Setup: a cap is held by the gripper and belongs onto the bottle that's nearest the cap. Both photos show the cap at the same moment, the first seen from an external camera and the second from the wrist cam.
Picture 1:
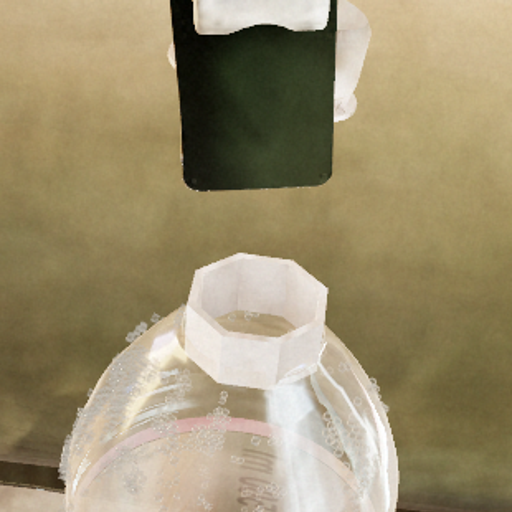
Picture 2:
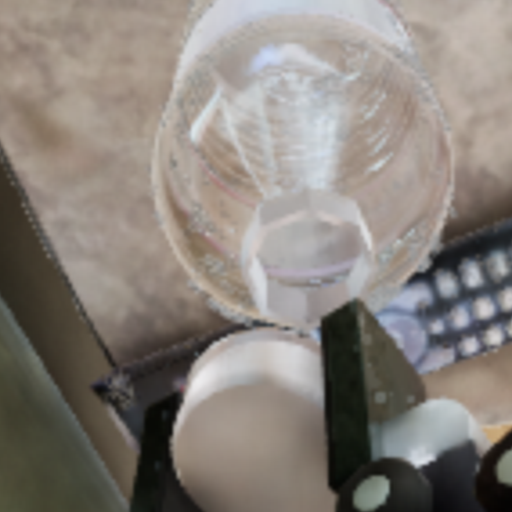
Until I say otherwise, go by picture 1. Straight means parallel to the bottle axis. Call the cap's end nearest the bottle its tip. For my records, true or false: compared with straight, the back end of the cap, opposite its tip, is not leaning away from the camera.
False

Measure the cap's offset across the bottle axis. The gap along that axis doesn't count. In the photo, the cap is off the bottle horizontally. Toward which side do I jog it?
The right side

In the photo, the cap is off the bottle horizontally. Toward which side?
The left side

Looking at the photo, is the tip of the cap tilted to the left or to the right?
To the left.

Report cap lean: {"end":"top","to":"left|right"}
{"end":"top","to":"right"}

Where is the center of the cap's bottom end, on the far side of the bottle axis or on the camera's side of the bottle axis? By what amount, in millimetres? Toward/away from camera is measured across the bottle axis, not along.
9 mm to the far side

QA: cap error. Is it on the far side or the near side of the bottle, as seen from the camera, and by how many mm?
Far side, 9 mm
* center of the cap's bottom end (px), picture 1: [262, 81]
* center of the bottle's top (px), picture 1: [259, 296]
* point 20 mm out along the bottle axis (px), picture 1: [269, 199]
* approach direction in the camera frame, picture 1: [-0.16, 0.76, 0.63]
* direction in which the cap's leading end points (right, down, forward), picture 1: [-0.31, 0.83, 0.47]
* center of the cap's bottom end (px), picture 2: [277, 415]
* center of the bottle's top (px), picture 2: [309, 270]
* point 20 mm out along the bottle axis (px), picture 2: [314, 326]
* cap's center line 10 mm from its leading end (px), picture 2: [263, 449]
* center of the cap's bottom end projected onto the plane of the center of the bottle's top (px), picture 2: [274, 302]
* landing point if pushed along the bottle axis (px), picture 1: [245, 264]

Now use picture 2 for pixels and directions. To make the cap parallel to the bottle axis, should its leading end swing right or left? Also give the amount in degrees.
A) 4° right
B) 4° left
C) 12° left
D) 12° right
C

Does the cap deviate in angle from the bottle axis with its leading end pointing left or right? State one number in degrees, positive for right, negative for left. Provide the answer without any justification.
12
